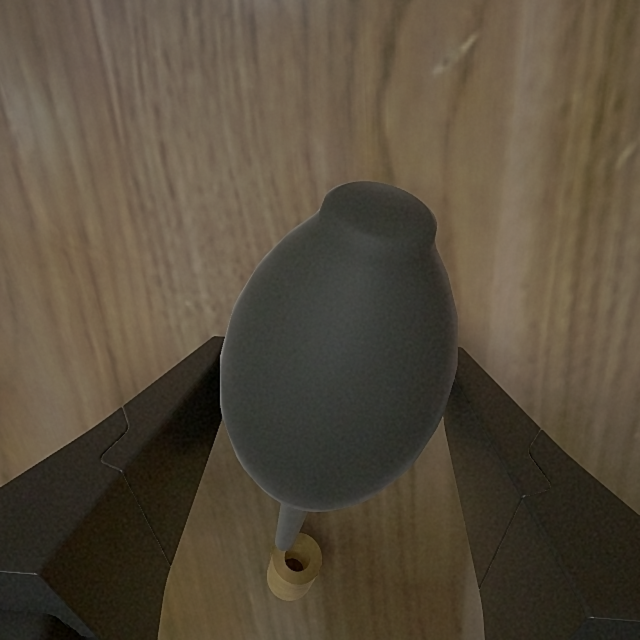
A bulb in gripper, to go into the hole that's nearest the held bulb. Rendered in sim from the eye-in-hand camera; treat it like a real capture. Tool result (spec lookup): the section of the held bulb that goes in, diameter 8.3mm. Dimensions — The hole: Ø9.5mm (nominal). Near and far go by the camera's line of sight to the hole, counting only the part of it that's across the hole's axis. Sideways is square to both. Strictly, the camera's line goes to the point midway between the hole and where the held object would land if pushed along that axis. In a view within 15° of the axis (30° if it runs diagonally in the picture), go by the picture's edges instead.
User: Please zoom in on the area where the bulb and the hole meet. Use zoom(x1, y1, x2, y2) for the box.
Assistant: zoom(240, 500, 340, 600)
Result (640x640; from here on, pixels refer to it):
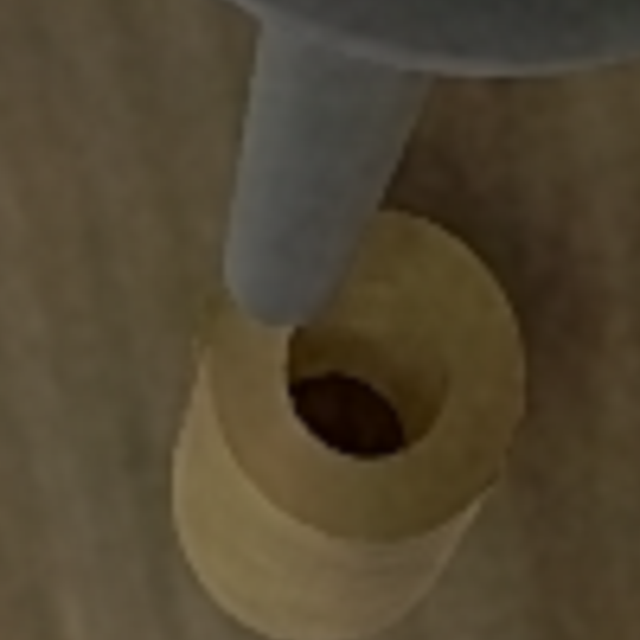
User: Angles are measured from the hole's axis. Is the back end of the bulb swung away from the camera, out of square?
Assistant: Yes
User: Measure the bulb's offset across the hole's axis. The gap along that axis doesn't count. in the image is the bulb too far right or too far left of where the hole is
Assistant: too far left
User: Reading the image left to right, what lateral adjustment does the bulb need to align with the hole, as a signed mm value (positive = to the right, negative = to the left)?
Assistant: +6.3 mm
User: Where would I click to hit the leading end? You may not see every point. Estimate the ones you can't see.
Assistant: [282, 276]
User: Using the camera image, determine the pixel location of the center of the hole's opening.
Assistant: [368, 369]
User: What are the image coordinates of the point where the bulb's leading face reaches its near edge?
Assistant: [259, 332]
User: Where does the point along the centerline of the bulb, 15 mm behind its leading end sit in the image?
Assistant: [319, 143]
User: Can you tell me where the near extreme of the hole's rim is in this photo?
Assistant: [336, 452]
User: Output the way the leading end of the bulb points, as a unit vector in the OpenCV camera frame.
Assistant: [-0.17, 0.73, 0.66]
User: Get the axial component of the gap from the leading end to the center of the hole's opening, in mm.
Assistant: 11.7
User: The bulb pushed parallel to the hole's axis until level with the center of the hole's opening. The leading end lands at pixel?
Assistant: [260, 339]
